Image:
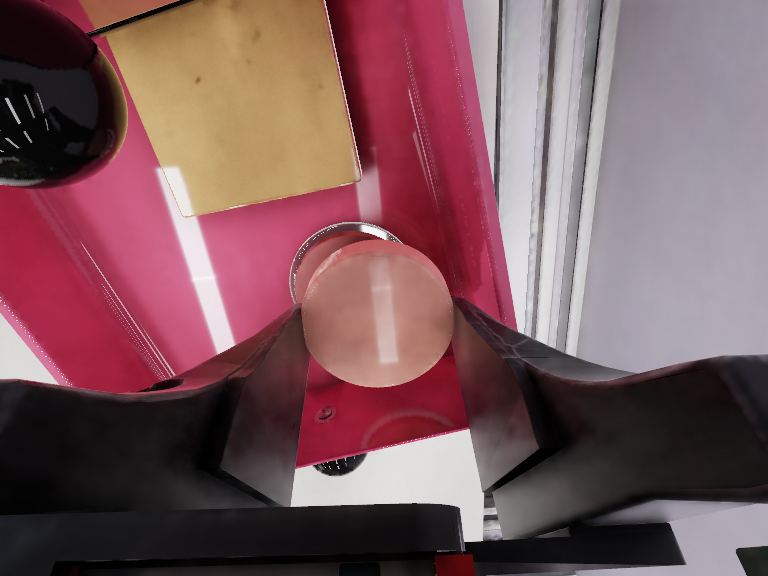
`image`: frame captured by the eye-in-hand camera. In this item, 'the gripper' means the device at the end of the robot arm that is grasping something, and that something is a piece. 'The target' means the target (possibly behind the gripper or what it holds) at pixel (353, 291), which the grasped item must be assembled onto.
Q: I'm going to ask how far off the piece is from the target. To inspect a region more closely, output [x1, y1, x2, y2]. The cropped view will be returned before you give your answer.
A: [200, 180, 530, 510]
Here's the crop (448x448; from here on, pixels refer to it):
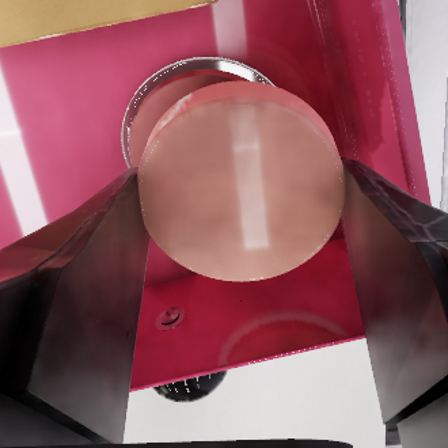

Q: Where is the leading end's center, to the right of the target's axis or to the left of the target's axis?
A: Right

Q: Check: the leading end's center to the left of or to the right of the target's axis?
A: Right

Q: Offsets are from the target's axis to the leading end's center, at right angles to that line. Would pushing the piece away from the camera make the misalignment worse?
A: Yes
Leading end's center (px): (241, 174)
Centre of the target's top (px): (208, 151)
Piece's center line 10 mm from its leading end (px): (241, 191)
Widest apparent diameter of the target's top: 160 px
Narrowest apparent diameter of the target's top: 143 px
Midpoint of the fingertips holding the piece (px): (240, 158)
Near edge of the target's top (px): (210, 74)
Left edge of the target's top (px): (127, 148)
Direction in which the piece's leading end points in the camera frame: [-0.02, -0.40, 0.91]
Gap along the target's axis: 11.5 mm
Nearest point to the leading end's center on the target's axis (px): (206, 169)
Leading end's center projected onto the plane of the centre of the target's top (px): (240, 157)
